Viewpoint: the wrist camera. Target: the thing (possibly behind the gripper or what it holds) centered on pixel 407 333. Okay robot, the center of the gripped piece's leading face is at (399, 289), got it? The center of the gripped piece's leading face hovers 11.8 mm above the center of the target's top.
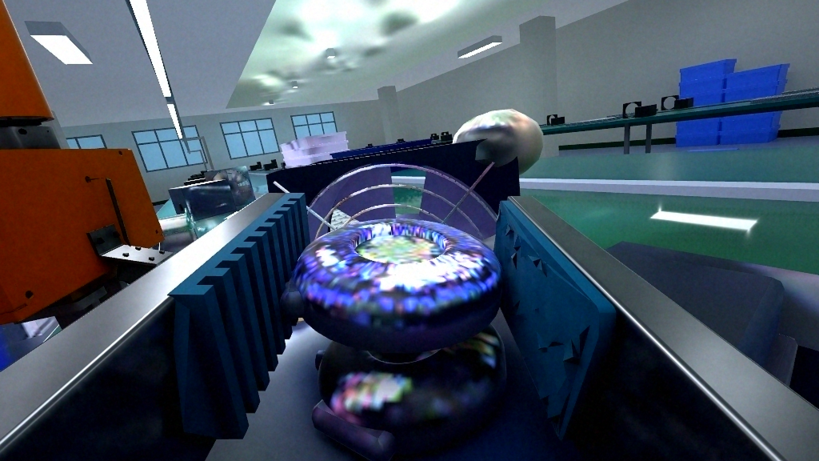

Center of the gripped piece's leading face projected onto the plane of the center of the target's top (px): (407, 334)
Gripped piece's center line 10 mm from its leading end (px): (399, 250)
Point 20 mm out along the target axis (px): (393, 256)
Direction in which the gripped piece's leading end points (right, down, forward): [-0.03, 0.94, 0.35]
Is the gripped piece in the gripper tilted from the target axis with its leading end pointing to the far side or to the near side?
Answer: Far side
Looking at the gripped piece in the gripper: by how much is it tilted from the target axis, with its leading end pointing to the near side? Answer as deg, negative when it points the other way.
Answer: -6
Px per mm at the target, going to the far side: 2.4
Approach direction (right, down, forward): [0.15, 0.95, 0.27]
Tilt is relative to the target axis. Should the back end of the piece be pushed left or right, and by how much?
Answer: Left, 10°
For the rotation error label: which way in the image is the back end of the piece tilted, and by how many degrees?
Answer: Right, 10°
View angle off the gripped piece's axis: 59°
